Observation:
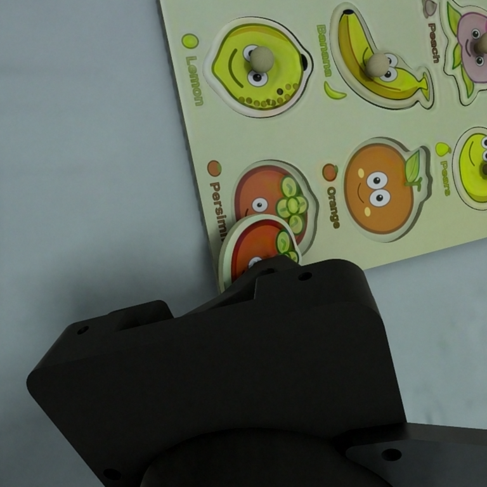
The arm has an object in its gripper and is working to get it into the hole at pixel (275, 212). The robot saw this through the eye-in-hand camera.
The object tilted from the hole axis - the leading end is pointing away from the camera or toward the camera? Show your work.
If it were straight, the object would be seen about 19° from end-on
It's seen about 41° from end-on
Its back end leans 41 - 19 = 22° away from the camera, so its leading end points toward the camera
Final answer: Toward

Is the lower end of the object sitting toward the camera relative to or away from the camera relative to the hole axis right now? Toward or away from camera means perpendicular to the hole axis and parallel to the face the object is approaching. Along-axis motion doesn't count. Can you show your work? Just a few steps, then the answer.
Leading end at [260, 268], hole at [275, 212]
Gap along the axis ≈ 13.5 mm
Pushed straight in, it lands at [251, 266]
Its miss has a component of 18.3 px toward the camera
Scale that way ≈ 1.84 px/mm
Offset = 18.3 / 1.84 = 9.9 mm
Final answer: Toward

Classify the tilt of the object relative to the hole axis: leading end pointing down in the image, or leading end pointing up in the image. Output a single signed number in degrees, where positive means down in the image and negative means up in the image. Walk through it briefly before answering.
Leading end at [260, 268]
10 mm back along its center line: [274, 273]
If it were straight, that would be at [267, 271]
The difference has a component of 1.5 px down in the image
At about 2.21 px/mm, that's 1.5 / 2.21 = 0.7 mm
Its back end leans asin(0.7 / 10) = 4° that way, so its leading end points up in the image
Final answer: -4

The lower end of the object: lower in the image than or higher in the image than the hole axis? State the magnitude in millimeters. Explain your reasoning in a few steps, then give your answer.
Leading end at [260, 268], hole at [275, 212]
Gap along the axis ≈ 13.5 mm
Pushed straight in, it lands at [251, 266]
Its miss has a component of 55.2 px down in the image
Scale that way ≈ 1.95 px/mm
Offset = 55.2 / 1.95 = 28.3 mm
Final answer: Lower, 28.3 mm

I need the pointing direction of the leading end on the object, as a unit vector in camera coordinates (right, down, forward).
[-0.59, -0.13, 0.79]

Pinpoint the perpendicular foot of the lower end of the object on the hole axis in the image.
[284, 211]
